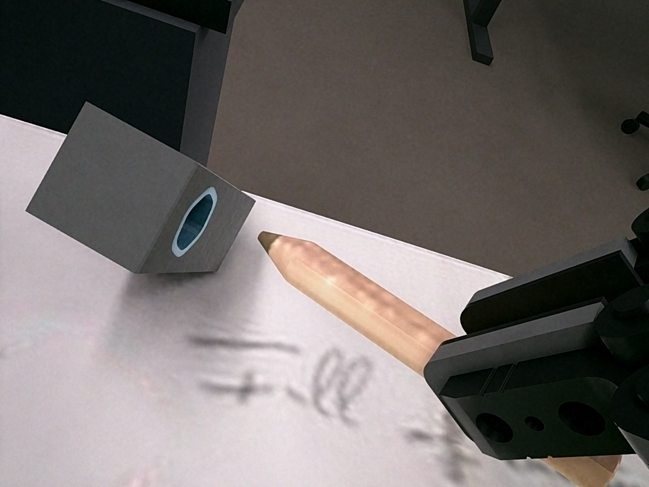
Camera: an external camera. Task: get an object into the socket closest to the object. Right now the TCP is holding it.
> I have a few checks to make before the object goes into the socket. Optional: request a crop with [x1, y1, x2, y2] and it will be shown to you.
[80, 70, 400, 390]
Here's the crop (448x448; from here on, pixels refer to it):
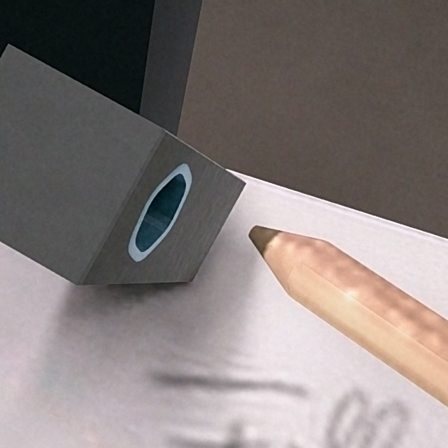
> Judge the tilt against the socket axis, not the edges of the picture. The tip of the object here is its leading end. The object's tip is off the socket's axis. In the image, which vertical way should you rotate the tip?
Down
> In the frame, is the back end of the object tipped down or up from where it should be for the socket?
down
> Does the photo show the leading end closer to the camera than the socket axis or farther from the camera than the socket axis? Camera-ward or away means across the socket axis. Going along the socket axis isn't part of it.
closer
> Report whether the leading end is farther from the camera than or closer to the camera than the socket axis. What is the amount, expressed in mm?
closer, 10 mm
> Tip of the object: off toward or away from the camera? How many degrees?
Away, 13°
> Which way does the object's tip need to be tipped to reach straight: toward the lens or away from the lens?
Toward the lens, by 13°.
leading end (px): (253, 231)
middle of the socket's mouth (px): (161, 213)
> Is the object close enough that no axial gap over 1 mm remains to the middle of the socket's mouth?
no
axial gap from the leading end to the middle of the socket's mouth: 19 mm
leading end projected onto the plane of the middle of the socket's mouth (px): (160, 180)
